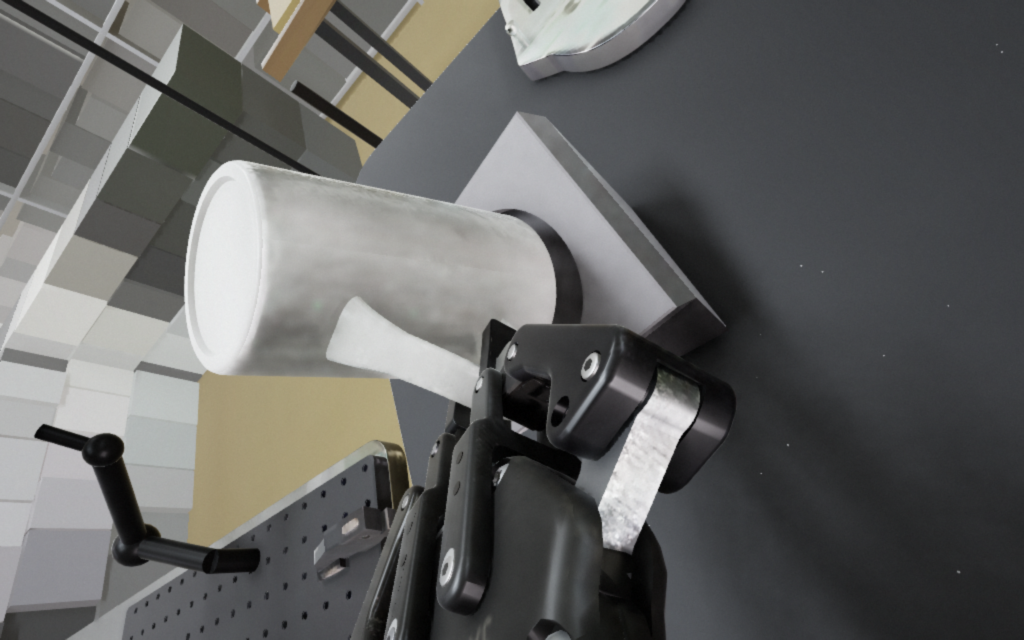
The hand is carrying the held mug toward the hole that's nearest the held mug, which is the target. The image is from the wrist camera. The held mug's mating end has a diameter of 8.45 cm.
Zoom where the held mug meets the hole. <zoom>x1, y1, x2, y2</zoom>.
<zoom>70, 30, 680, 640</zoom>
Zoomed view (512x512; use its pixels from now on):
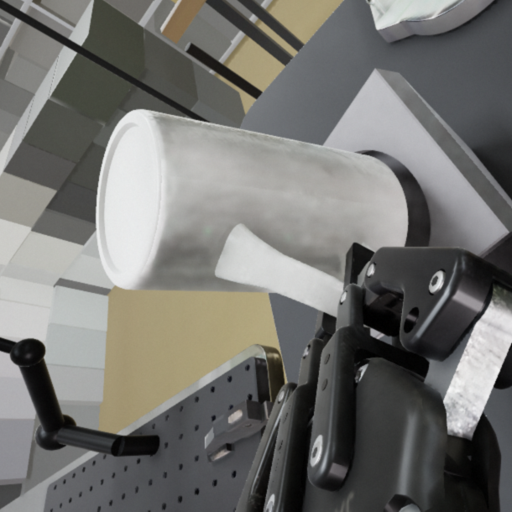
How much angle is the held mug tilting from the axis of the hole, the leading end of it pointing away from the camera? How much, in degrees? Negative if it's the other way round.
-1
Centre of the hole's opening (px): [369, 220]
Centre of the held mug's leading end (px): [353, 224]
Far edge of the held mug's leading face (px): [308, 236]
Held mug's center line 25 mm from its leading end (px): [322, 221]
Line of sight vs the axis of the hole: 39 degrees
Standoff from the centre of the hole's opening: 16.5 mm
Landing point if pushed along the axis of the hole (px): [370, 220]
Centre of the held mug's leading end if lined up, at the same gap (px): [353, 224]
